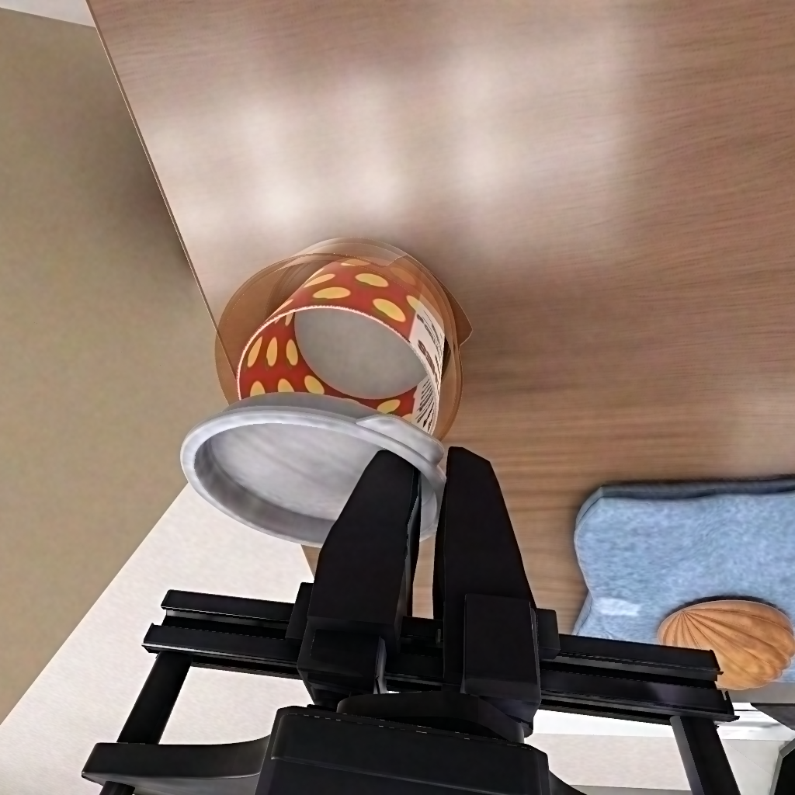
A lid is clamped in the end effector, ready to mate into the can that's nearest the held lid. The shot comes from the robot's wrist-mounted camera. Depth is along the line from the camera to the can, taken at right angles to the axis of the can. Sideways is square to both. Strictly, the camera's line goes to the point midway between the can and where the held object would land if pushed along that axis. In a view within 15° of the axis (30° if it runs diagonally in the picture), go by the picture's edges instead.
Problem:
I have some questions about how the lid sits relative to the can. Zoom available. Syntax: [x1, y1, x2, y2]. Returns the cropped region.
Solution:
[130, 220, 530, 620]
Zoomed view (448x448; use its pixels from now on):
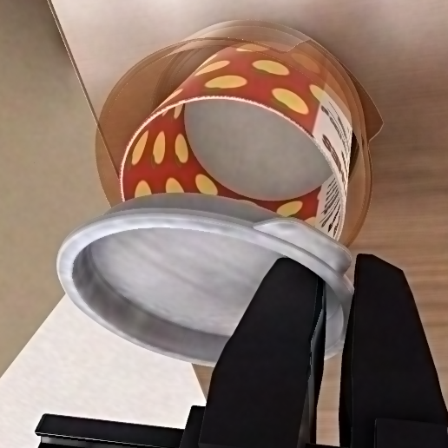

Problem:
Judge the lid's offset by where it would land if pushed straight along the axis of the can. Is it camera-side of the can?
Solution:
No.

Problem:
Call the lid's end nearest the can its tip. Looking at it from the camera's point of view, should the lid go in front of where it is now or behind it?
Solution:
front

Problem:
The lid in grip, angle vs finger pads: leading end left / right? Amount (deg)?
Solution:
0°

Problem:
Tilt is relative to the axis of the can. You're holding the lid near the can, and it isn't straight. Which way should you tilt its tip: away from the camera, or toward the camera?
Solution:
away

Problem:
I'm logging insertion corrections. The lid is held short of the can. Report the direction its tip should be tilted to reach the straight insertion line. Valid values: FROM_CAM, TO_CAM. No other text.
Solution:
FROM_CAM

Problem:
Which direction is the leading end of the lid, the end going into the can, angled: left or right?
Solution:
left

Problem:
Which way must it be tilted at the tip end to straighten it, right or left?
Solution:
right

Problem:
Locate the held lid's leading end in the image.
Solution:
(219, 275)

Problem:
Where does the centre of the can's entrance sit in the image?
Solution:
(230, 205)

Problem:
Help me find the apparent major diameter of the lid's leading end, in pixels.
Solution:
260

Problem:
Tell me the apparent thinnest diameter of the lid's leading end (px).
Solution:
133

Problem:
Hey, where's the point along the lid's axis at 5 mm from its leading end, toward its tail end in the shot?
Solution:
(214, 294)

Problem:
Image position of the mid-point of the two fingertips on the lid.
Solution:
(339, 286)

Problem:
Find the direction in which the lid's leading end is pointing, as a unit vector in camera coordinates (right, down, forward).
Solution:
[0.11, -0.76, 0.64]

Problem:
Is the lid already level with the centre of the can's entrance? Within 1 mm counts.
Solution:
No

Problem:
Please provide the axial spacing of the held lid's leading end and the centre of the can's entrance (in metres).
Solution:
0.0243

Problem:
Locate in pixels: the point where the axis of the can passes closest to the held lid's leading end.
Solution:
(204, 260)

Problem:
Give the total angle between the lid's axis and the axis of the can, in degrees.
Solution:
19
